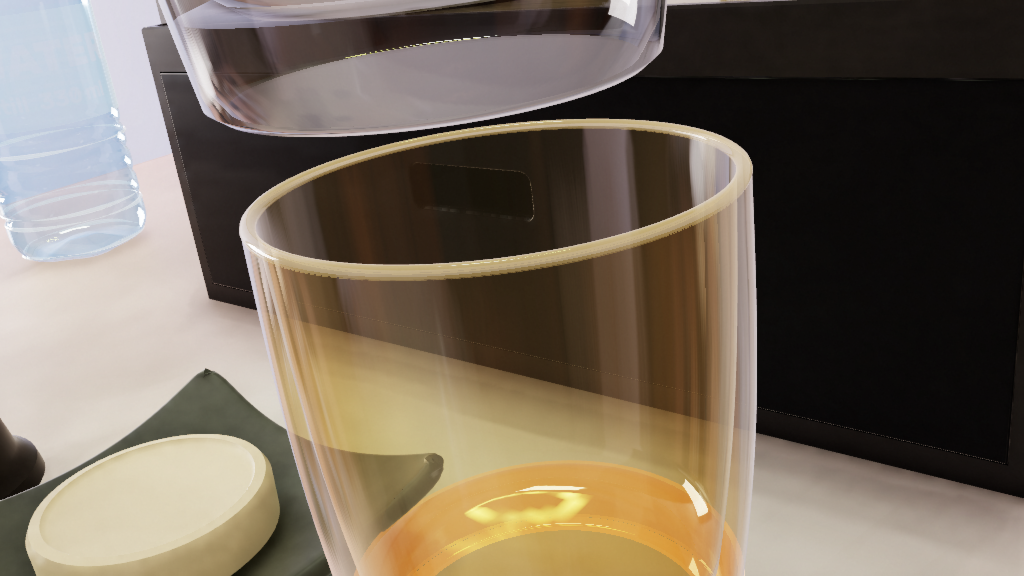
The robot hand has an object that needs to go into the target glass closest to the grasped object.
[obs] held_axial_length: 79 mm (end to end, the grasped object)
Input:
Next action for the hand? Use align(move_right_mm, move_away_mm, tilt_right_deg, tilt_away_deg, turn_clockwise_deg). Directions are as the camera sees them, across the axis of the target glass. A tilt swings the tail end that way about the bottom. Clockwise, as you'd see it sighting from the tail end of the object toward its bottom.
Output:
align(6.2, -0.6, 0, 1, 0)
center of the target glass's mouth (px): (493, 177)
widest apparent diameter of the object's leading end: 460 px
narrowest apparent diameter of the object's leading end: 86 px
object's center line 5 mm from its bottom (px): (430, 42)
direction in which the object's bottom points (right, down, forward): [0.12, 0.91, 0.39]
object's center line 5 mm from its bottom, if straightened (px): (430, 42)
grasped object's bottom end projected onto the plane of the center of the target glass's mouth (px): (450, 182)
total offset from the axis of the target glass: 6 mm
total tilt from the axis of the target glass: 1°
